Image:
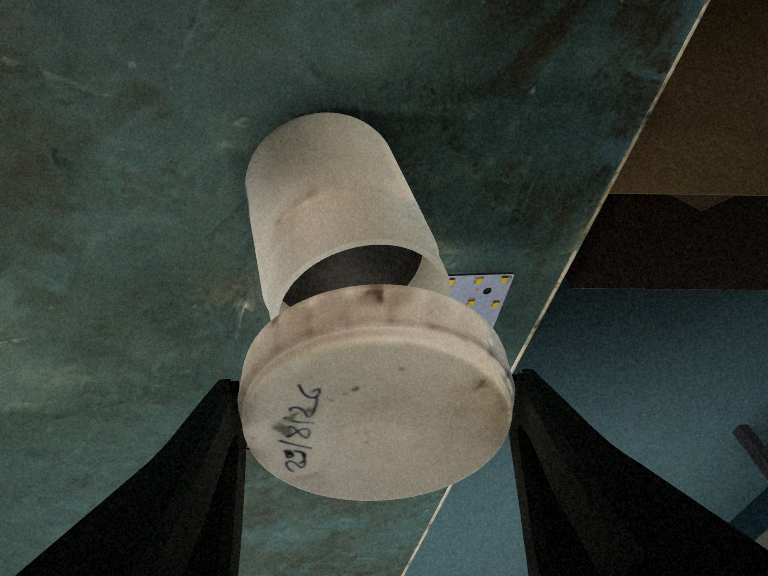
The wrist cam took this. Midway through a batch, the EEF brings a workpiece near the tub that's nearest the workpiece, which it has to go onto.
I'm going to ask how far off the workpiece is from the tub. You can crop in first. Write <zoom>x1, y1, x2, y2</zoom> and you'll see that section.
<zoom>210, 60, 670, 520</zoom>
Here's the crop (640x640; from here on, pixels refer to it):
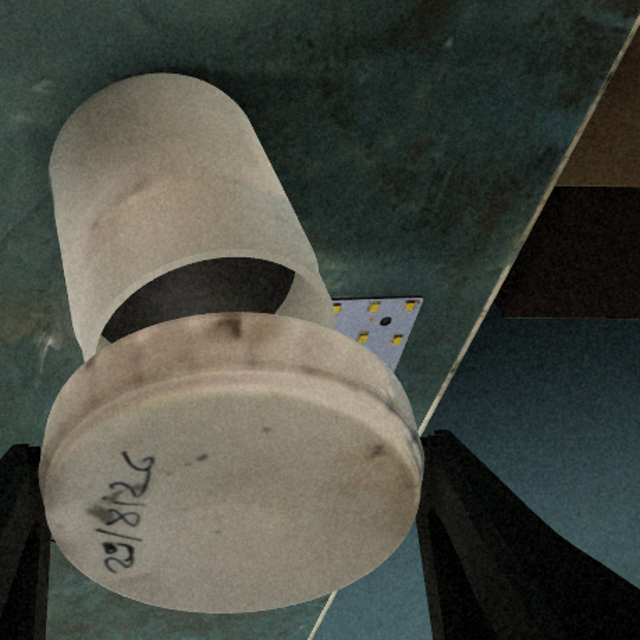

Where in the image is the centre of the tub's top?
x=213, y=349

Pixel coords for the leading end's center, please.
x=230, y=442

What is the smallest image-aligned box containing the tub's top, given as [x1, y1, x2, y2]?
[84, 248, 334, 433]

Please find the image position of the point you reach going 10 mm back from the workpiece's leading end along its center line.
x=233, y=490

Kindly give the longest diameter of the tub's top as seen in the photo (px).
256

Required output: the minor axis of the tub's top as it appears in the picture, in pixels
174

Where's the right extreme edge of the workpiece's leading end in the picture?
x=411, y=412

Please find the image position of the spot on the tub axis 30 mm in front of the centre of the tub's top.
x=250, y=461

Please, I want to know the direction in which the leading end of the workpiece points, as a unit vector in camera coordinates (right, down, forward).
[-0.05, -0.68, 0.73]

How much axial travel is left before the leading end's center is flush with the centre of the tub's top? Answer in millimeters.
35 mm

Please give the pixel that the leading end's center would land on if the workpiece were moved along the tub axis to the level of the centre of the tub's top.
x=189, y=308

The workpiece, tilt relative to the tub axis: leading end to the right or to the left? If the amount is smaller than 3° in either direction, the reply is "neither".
Right

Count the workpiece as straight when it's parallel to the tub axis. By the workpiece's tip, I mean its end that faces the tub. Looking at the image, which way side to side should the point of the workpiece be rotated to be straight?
Left

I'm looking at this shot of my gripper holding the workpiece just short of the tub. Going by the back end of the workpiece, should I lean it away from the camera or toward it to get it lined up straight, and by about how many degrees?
Away from the camera, 3°

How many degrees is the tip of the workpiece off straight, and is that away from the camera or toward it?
3°, away from the camera

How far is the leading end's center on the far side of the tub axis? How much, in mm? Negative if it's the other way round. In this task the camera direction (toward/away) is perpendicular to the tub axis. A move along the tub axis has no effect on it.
-13
